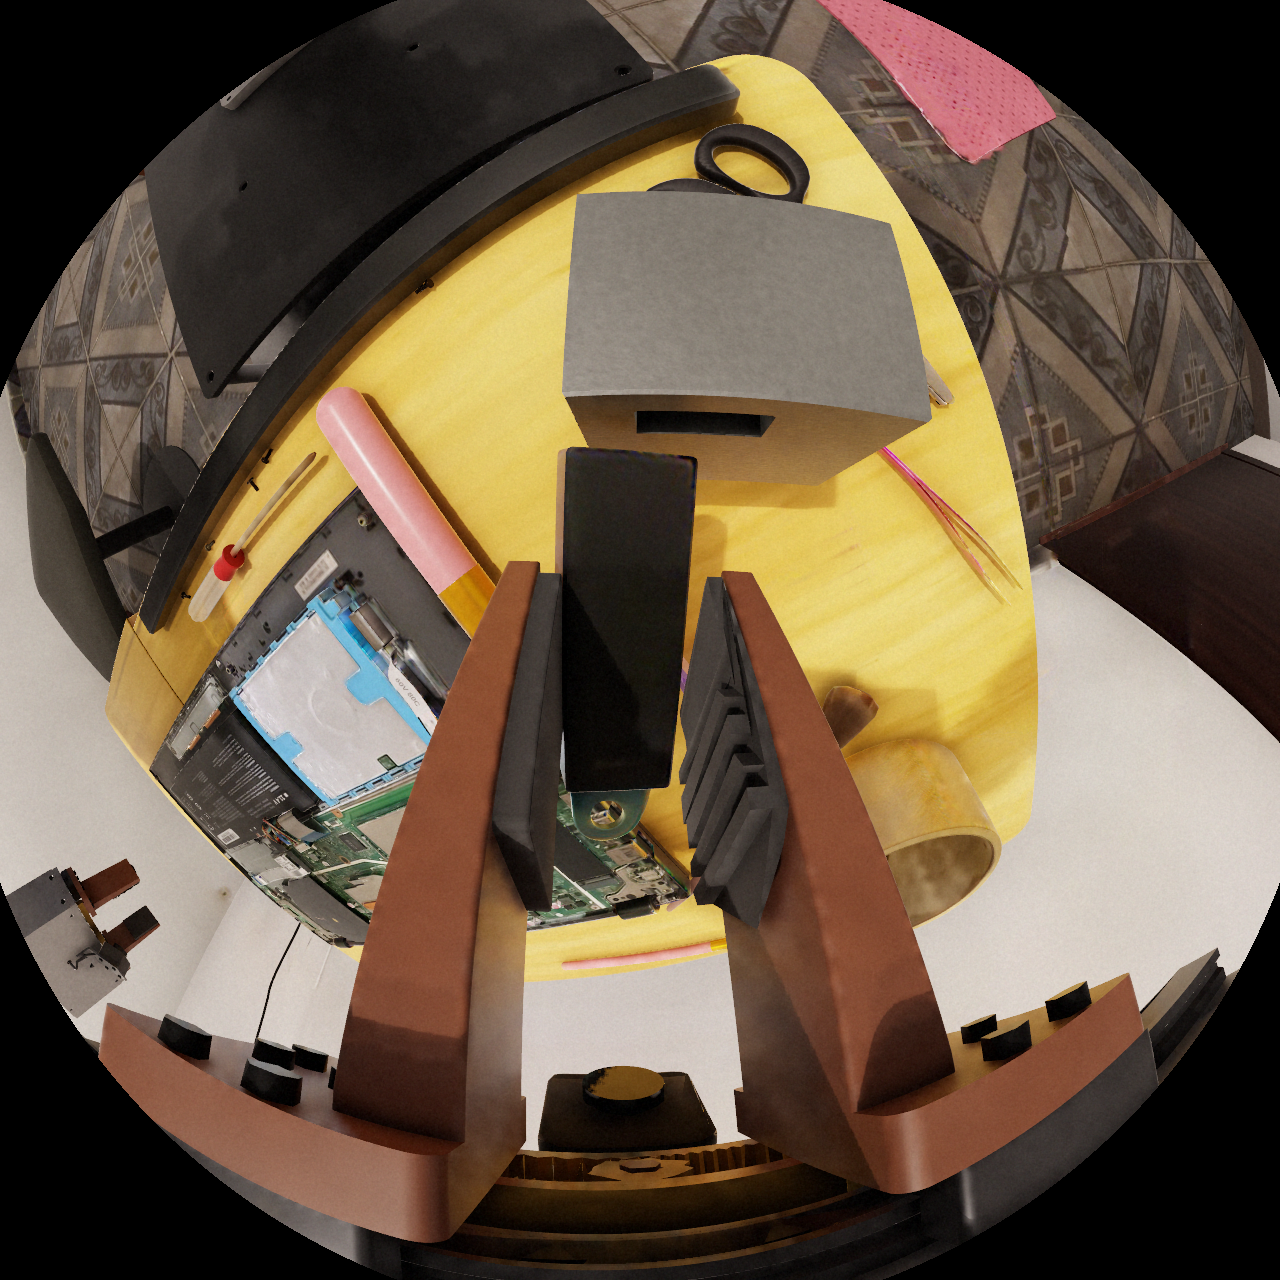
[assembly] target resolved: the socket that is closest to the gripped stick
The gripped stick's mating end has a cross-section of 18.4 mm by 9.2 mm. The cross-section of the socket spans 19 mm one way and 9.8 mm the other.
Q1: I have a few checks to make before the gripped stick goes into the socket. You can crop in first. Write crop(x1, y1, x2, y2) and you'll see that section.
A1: crop(340, 300, 1010, 970)
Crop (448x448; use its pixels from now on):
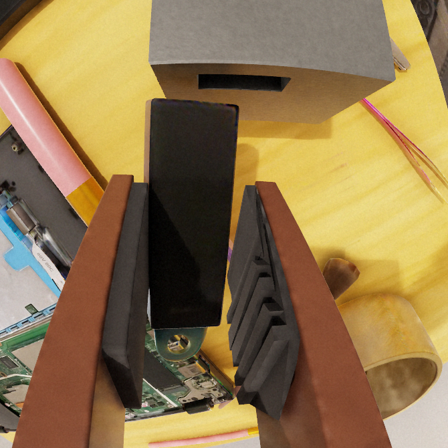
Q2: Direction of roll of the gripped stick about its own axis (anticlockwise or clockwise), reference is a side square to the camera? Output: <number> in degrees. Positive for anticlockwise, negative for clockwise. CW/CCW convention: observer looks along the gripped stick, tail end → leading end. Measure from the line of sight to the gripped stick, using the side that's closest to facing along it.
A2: -15
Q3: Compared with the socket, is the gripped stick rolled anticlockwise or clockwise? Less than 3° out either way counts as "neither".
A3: Clockwise
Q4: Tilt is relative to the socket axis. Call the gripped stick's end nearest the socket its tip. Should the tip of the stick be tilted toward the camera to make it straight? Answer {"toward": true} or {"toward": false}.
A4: {"toward": false}
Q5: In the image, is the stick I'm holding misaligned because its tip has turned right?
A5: Yes
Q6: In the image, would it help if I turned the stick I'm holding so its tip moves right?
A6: No
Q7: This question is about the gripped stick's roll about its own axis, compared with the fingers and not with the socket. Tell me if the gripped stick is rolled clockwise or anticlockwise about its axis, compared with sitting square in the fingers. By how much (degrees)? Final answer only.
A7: Clockwise, 13°
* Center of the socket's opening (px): (242, 82)
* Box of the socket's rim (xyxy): [196, 74, 292, 91]
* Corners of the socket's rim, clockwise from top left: (196, 74), (292, 77), (281, 91), (198, 89)
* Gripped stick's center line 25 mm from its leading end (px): (184, 214)
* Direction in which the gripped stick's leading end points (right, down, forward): [0.07, -0.93, -0.35]
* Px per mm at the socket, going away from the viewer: 1.6
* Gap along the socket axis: 4 mm
